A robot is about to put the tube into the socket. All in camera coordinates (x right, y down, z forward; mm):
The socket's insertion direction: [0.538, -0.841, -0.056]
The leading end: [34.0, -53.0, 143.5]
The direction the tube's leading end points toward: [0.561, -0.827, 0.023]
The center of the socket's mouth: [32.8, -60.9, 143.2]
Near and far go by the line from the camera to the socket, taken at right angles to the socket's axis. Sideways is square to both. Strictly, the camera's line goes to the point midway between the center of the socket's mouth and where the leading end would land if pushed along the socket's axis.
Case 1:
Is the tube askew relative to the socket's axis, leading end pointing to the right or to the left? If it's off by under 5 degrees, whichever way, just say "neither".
neither
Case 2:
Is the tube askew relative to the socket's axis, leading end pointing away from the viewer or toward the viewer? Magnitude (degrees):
away, 4 degrees
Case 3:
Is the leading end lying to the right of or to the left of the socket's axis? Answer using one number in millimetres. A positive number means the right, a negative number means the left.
5.2
